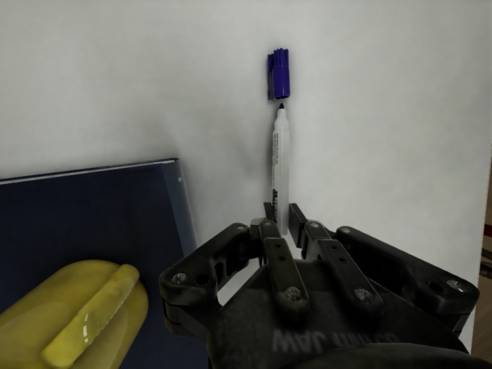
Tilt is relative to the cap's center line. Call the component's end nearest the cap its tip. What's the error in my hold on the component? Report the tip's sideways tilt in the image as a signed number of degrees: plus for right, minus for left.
3°

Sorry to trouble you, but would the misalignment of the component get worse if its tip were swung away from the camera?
Yes

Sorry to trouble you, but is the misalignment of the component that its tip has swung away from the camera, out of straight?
Yes
